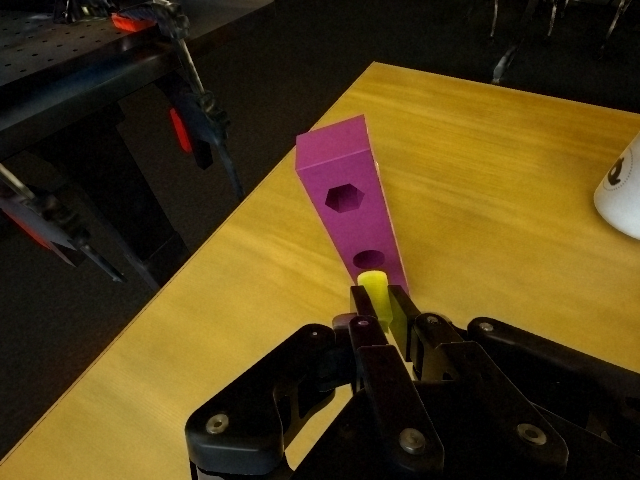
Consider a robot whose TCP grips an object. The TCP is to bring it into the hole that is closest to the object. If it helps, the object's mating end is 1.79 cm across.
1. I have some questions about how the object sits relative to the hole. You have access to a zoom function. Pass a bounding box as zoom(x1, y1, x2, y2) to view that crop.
zoom(320, 220, 420, 320)
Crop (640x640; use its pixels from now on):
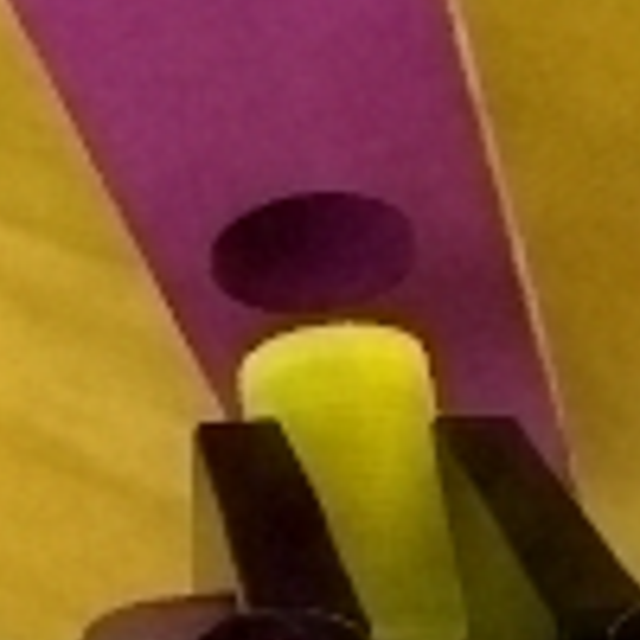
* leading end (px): (331, 364)
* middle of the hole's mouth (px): (313, 255)
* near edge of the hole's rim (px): (305, 193)
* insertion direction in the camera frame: [-0.02, -0.78, 0.63]
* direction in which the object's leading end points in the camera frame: [-0.03, -0.84, 0.54]
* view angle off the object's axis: 65°
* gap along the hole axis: 12.6 mm
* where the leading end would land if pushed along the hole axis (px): (314, 245)
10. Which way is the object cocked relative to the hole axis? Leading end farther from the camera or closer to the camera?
closer
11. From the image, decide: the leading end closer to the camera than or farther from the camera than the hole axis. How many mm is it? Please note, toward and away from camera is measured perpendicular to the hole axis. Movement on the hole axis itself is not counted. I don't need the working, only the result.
1.6 mm closer
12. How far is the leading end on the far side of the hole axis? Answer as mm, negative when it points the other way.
-1.6
